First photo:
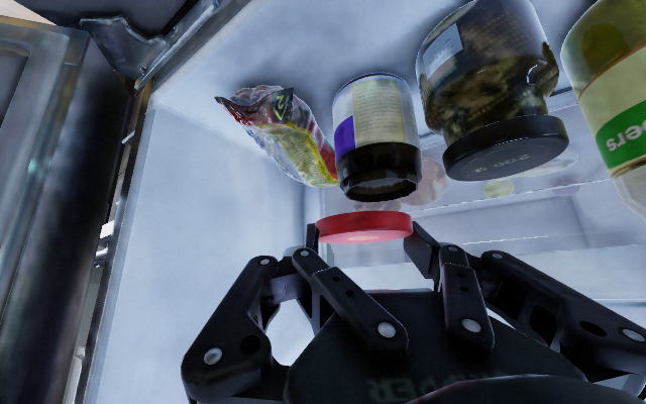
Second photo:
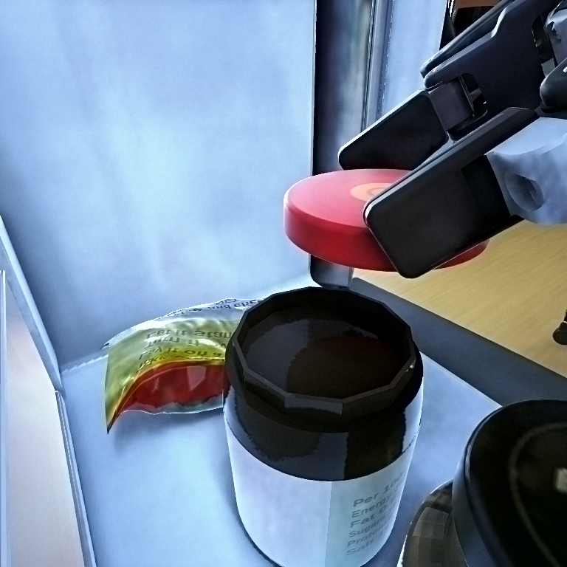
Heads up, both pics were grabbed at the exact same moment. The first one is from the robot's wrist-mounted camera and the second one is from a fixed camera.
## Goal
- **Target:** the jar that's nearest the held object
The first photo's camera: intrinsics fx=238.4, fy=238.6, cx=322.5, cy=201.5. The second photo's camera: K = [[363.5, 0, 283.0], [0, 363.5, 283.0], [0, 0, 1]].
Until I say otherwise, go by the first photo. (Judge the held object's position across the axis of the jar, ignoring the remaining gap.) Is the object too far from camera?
No

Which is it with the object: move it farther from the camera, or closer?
Move it farther from the camera, 24 mm.

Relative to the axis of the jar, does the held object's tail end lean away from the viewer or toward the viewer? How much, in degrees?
Away, 1 degree
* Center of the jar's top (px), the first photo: (380, 192)
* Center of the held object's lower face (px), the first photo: (361, 222)
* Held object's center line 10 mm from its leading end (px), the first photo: (362, 236)
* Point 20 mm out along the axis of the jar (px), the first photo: (383, 216)
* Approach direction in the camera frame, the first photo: [-0.04, -0.95, 0.30]
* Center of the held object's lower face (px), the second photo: (380, 225)
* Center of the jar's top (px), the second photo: (322, 332)
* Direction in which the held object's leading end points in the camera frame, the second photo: [0.03, 0.85, 0.52]
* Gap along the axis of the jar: 28 mm
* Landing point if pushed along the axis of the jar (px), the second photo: (371, 296)
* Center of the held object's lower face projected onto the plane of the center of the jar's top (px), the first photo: (358, 183)

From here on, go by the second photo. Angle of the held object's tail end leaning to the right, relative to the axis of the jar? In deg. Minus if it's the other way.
-1
